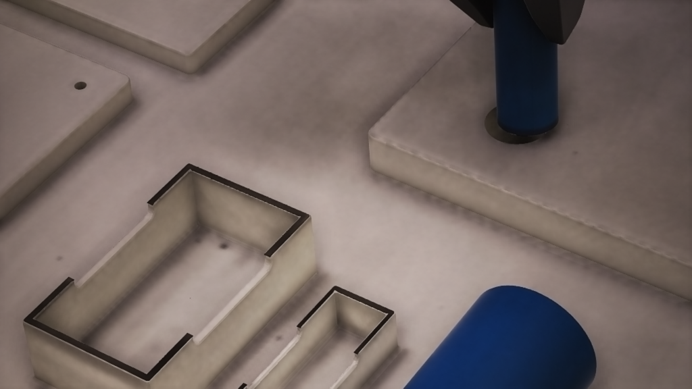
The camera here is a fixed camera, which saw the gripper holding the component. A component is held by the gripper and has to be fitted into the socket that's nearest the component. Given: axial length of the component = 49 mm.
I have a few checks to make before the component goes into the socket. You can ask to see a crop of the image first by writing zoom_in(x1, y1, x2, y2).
zoom_in(430, 0, 670, 240)
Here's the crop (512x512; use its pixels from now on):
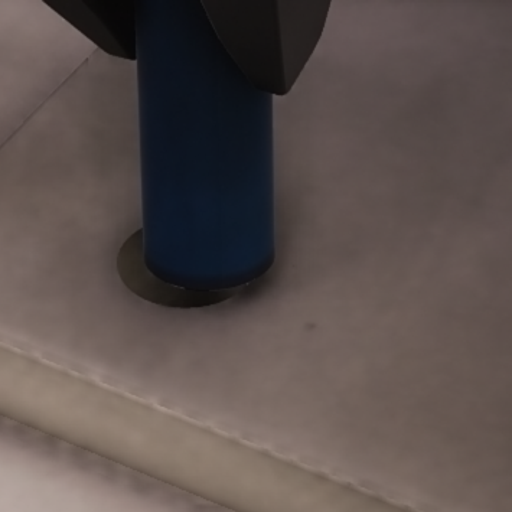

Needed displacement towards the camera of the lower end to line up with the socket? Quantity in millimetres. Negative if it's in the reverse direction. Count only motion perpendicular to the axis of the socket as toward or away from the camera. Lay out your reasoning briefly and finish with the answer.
Lower end at (209, 257), socket at (186, 261)
Gap along the axis ≈ 2.1 mm
Pushed straight in, it lands at (209, 270)
Its miss has a component of 9.3 px nearer to the camera
Scale that way ≈ 5.36 px/mm
Offset = 9.3 / 5.36 = 1.7 mm
Answer: -1.7

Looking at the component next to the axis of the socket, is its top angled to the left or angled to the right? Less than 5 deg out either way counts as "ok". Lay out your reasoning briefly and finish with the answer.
Lower end at (209, 257)
30 mm back along its center line: (203, 43)
If it were straight, that would be at (208, 63)
The difference has a component of 3.9 px to the left
At about 8.53 px/mm, that's 3.9 / 8.53 = 0.5 mm
Its top leans asin(0.5 / 30) = 1° that way, so its lower end points to the right
Answer: ok

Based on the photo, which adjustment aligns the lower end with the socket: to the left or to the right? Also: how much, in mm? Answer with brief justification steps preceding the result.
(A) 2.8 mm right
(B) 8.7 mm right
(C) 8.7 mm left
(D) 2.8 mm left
Lower end at (209, 257), socket at (186, 261)
Gap along the axis ≈ 2.1 mm
Pushed straight in, it lands at (209, 270)
Its miss has a component of 22.8 px to the right
Scale that way ≈ 8.22 px/mm
Offset = 22.8 / 8.22 = 2.8 mm
Answer: D

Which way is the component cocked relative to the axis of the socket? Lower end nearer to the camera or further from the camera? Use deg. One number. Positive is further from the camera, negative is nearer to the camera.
-8

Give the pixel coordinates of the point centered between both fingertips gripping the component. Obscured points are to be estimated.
(202, 52)

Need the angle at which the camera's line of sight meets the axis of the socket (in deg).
49 deg

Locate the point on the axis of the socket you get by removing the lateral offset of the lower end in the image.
(186, 248)
